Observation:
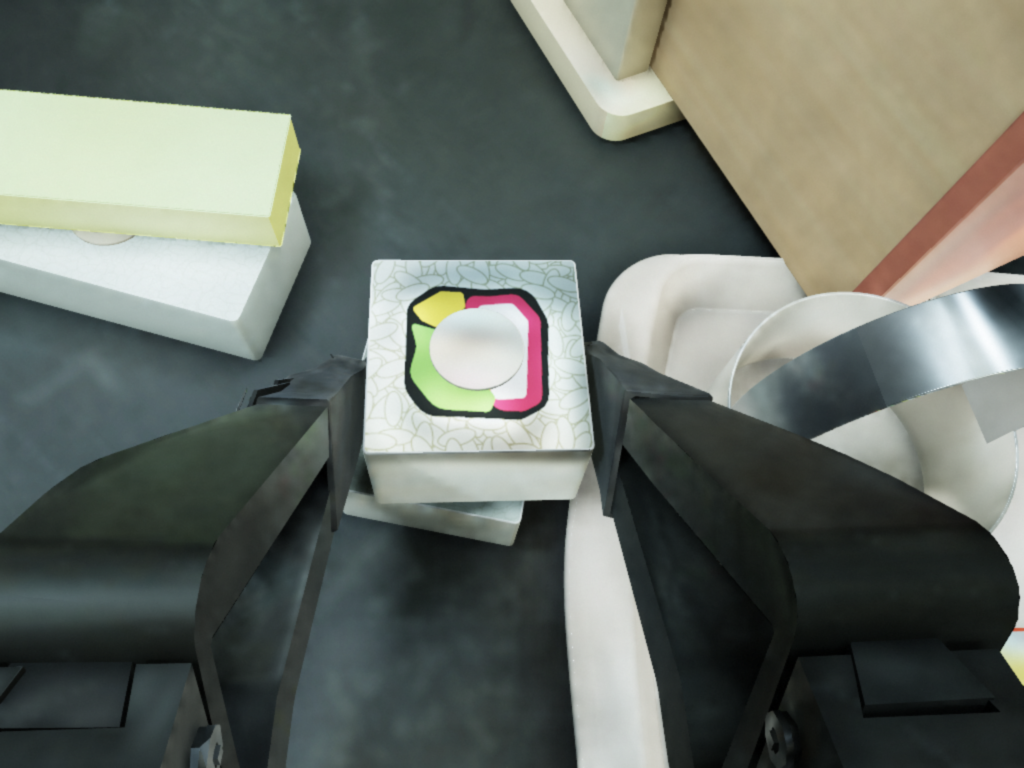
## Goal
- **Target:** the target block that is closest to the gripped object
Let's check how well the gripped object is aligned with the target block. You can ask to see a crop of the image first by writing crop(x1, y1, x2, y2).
crop(200, 240, 660, 700)
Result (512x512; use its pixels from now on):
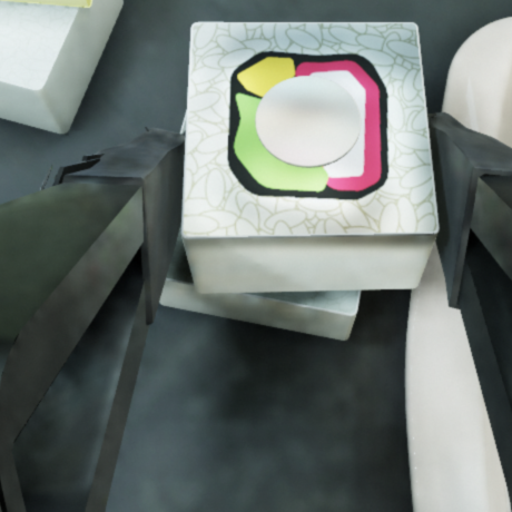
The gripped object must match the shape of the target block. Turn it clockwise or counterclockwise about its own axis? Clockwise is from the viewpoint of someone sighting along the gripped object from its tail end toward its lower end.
Clockwise
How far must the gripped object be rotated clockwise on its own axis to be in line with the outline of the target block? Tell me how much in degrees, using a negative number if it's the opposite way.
12.5
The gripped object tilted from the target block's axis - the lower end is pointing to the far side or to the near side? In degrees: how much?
6.1° to the near side
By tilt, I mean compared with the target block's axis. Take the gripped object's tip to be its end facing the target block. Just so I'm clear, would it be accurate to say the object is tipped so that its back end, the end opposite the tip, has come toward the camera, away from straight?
No
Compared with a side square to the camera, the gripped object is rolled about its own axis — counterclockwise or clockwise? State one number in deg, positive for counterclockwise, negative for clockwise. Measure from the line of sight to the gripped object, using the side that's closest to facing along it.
3.5
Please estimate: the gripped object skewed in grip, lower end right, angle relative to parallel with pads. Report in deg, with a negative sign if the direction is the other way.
0.0
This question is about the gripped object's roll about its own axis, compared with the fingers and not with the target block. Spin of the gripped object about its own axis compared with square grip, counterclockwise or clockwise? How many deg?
0.7° counterclockwise
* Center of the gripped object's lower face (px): (305, 190)
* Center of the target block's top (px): (270, 195)
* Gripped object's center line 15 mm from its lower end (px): (307, 148)
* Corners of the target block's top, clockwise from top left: (191, 85), (392, 123), (357, 317), (137, 274)
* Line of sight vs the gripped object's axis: 26.6°
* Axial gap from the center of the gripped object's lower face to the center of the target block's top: 3.5 mm
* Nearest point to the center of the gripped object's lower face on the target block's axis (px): (270, 188)
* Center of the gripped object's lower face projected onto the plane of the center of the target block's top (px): (305, 197)
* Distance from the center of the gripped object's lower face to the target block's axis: 6.2 mm
